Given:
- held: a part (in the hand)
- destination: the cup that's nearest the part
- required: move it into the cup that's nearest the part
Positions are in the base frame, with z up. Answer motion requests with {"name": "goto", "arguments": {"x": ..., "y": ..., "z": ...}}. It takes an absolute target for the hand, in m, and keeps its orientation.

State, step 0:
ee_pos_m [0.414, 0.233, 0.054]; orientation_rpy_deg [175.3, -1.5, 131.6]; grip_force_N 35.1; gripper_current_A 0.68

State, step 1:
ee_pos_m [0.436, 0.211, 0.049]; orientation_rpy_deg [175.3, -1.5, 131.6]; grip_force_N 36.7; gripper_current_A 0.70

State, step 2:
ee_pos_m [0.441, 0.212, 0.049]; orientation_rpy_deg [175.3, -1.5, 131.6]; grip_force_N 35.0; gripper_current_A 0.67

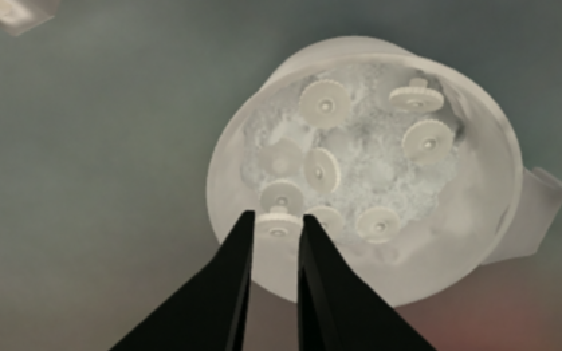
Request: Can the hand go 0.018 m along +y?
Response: {"name": "goto", "arguments": {"x": 0.441, "y": 0.230, "z": 0.049}}

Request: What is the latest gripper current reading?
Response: 0.67 A
